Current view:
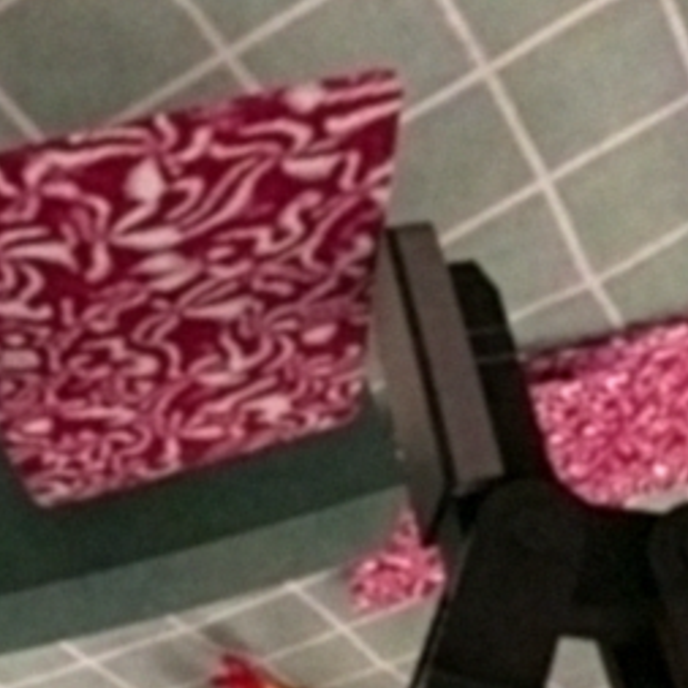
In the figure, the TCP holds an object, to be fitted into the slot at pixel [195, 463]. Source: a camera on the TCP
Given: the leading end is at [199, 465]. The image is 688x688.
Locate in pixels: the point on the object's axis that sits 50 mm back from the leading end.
[171, 314]
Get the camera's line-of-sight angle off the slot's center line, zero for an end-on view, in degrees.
25°
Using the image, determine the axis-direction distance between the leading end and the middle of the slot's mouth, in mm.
34.6 mm
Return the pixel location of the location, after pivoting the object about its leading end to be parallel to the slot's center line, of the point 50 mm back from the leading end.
[176, 305]
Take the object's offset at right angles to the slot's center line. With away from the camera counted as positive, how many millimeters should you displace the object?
16.3 mm
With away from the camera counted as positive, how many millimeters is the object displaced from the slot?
-16.3 mm
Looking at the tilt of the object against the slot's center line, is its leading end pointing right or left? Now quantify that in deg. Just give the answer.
Right, 1°
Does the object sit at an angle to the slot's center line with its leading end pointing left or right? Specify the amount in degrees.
Right, 1°
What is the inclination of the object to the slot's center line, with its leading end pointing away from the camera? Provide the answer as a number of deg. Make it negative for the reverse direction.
+1
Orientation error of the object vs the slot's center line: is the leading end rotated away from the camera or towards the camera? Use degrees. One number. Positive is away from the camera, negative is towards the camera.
+1
